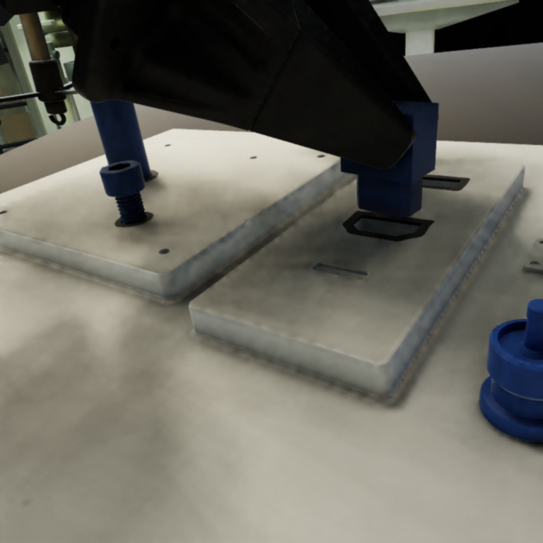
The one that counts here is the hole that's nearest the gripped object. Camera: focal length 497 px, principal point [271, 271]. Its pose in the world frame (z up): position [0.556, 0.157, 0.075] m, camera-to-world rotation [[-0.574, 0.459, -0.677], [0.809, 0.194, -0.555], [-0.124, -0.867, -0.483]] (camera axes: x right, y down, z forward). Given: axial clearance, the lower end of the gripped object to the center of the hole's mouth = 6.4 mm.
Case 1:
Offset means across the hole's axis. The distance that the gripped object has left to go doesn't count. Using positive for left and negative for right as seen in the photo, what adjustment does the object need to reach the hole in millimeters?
+1 mm
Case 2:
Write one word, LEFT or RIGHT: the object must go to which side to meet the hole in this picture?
LEFT
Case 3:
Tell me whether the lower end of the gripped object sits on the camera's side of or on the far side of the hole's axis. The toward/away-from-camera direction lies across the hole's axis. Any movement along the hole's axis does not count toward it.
Camera's side
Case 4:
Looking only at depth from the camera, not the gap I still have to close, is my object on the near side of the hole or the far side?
It's on the near side.
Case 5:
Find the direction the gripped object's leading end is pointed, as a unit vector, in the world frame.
[0.01, -0.02, -1.00]
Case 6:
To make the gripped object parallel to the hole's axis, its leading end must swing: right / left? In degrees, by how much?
1° right
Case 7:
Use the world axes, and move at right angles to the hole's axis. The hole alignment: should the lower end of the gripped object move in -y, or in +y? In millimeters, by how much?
2 mm -y
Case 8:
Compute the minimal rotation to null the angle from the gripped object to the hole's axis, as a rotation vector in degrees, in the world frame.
[1, 0, 0]
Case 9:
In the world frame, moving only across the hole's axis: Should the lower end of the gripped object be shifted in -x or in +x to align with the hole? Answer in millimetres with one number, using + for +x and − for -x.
-2
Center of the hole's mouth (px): [384, 225]
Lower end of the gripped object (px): [386, 207]
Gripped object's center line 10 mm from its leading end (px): [386, 172]
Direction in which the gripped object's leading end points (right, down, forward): [0.11, 0.87, 0.49]
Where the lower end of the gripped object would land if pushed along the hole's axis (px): [386, 229]
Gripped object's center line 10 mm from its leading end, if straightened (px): [386, 172]
